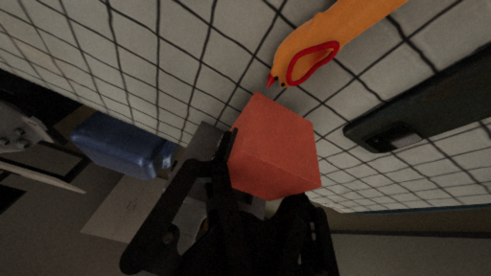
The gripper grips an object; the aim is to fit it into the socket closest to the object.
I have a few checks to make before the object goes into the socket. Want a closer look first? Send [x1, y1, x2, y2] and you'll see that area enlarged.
[180, 90, 350, 260]
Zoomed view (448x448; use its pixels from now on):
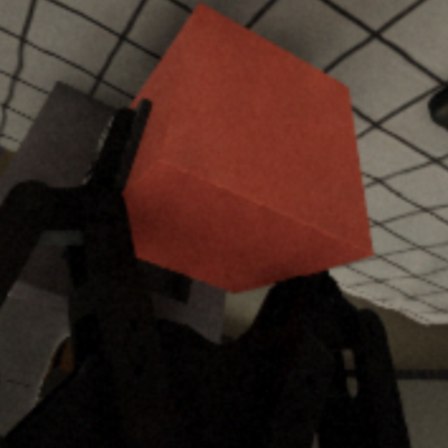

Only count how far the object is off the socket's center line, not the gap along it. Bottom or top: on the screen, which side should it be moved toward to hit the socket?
top

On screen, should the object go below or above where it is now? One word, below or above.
above

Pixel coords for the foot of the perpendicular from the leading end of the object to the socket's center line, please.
(187, 183)

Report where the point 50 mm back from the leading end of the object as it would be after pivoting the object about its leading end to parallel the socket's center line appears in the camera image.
(241, 142)

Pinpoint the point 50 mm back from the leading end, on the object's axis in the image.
(242, 140)

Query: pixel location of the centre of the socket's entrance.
(145, 217)

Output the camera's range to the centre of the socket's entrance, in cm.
22.2 cm

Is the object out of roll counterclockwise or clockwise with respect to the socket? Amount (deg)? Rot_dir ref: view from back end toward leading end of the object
Counterclockwise, 1°

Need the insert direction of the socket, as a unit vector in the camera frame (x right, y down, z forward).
[-0.43, 0.49, 0.76]

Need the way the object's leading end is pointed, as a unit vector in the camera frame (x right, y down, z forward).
[-0.44, 0.50, 0.75]

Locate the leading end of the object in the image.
(178, 192)

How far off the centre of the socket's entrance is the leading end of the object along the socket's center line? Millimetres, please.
Hard to tell from this far: probably 48 to 71 mm. A closer look would settle it.

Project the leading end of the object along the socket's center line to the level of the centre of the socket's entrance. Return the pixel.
(137, 225)

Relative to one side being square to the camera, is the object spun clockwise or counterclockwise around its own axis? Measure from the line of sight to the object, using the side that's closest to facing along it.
Counterclockwise

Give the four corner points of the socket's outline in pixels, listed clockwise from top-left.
(107, 141), (208, 187), (187, 304), (60, 258)
